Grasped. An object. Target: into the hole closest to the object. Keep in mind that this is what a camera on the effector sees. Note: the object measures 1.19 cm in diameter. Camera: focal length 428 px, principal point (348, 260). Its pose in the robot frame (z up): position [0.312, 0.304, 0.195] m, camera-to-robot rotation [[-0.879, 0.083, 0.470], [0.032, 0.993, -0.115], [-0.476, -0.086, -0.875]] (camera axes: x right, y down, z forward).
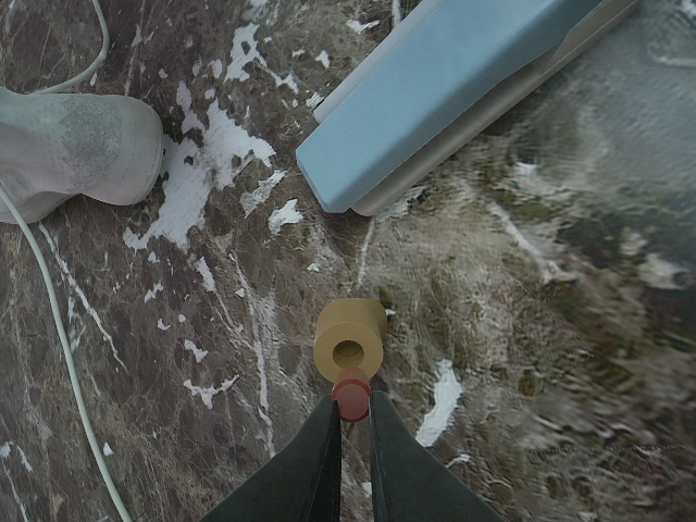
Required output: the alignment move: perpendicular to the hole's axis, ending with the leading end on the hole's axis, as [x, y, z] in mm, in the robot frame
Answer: [0.7, 0.2, 0.3]
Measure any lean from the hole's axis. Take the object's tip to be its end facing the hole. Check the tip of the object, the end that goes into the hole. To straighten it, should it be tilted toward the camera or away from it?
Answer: Toward the camera
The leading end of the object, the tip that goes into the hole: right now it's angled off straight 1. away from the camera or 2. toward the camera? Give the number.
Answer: 1
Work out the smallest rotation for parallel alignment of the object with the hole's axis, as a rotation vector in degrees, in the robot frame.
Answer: [-19, -1, -10]
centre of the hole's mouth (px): (348, 354)
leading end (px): (351, 382)
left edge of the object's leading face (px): (334, 383)
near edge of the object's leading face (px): (351, 365)
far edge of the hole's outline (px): (349, 369)
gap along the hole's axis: 21.6 mm
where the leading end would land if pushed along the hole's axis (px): (350, 354)
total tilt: 22°
